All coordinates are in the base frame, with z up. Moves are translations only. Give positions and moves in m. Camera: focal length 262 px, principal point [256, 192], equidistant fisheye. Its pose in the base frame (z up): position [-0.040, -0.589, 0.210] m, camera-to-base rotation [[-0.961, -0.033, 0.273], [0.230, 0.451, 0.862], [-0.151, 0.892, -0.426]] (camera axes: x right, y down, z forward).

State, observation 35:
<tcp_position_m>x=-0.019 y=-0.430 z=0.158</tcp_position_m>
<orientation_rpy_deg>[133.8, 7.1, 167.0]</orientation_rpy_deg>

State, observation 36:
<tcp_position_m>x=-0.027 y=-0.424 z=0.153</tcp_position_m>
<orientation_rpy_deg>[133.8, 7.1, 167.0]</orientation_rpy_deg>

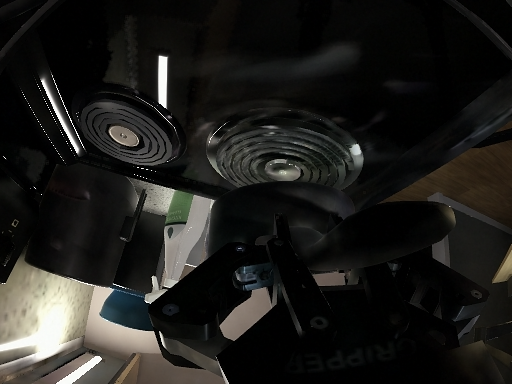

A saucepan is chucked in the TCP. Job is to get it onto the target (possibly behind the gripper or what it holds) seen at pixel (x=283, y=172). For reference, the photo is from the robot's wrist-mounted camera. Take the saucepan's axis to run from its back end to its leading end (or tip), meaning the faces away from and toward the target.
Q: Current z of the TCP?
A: 0.153 m

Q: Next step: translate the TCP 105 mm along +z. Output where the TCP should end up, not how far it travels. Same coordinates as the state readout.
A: x=-0.027 y=-0.424 z=0.258

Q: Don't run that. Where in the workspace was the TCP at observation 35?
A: x=-0.019 y=-0.430 z=0.158
